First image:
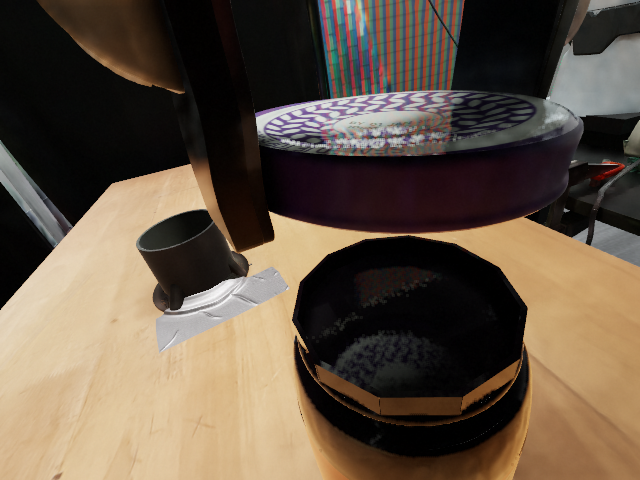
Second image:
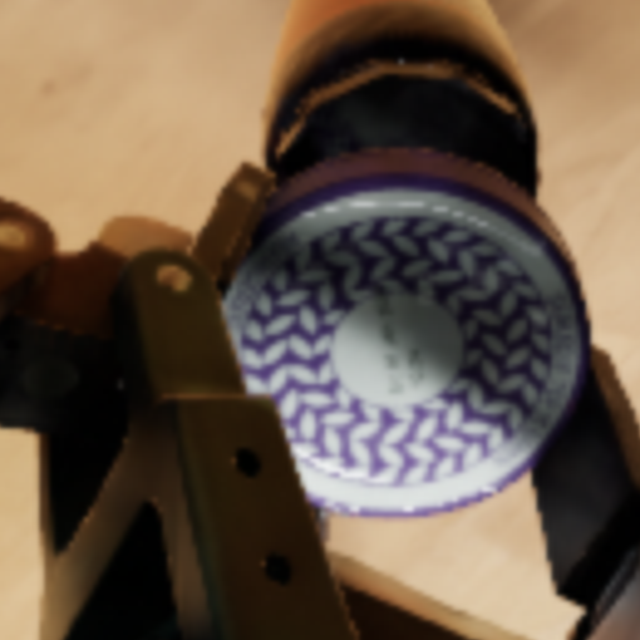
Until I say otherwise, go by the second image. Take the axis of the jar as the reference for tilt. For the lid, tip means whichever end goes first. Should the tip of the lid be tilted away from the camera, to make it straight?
No
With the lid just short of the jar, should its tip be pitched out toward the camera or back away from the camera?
Out toward the camera
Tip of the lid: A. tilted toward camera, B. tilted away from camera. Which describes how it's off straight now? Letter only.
B
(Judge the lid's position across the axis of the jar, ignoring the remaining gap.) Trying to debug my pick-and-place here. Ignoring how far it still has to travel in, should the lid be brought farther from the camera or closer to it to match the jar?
Closer
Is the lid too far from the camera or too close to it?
Too far from the camera, by 3.4 mm.
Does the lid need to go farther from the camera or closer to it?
Closer to the camera, by 3.4 mm.
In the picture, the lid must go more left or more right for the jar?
More right
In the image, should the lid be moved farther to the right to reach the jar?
Yes
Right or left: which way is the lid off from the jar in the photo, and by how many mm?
Left, 4.5 mm
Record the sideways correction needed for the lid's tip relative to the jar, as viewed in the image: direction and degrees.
Left, 3°
